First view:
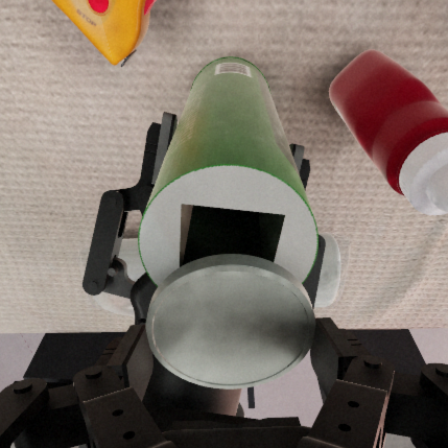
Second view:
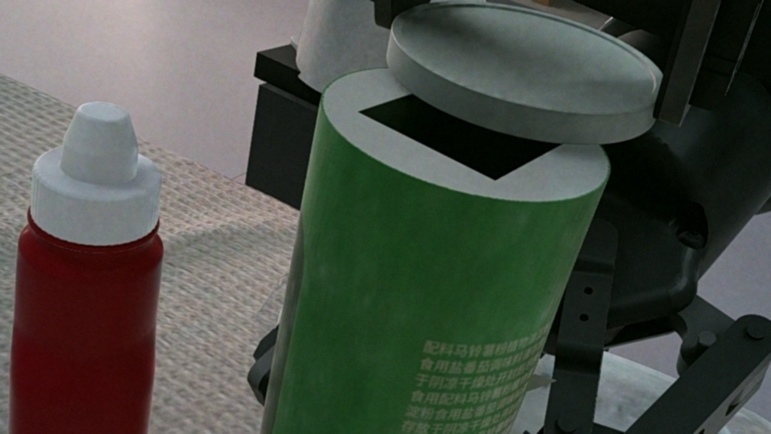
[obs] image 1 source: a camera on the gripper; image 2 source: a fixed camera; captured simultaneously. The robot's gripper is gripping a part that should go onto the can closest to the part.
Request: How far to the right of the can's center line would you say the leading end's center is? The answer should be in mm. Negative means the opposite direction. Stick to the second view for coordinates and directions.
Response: 9.2
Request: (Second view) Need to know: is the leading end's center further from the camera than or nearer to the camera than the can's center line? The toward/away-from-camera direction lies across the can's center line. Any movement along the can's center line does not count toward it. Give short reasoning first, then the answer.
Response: The second view: leading end at (520,79), can at (467,125)
The first view: leading end at (230,323), can at (227,253)
Let g be the gap along the axis, d the offset away from the second view's camera, and s the offset to the right in the second view
s ≈ 9.2 mm
In the second view it looks 14.5 mm out along the axis: 0.93 g + 0.36 d - 0.01 s = 14.5
In the first view it looks 29.5 mm out along the axis: 0.57 g + 0.78 d + 0.25 s = 29.5
Solving: g = 3.1 mm, d = 32.6 mm
Answer: Further
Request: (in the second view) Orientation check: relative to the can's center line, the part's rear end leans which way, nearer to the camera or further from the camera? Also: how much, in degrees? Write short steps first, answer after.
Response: If it were straight, the part would be seen about 72° from end-on
It's seen about 69° from end-on
Its rear end leans 72 - 69 = 3° nearer to the camera, so its leading end points further from the camera
Answer: 3° nearer
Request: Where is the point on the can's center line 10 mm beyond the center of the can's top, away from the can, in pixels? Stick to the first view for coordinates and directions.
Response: (227,269)
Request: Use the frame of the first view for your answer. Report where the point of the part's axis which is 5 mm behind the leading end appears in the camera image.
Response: (230,331)
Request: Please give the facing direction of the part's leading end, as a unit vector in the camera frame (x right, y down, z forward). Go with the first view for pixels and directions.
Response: [0.00, -0.63, 0.78]
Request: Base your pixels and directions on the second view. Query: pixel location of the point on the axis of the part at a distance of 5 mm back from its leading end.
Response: (525,61)
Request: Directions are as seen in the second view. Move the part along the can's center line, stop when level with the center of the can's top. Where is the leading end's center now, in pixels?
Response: (517,90)
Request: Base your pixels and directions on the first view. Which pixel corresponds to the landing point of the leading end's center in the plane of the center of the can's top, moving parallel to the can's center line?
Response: (230,318)
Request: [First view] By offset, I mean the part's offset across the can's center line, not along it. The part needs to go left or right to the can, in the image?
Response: Left
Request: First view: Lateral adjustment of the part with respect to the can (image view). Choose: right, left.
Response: Left
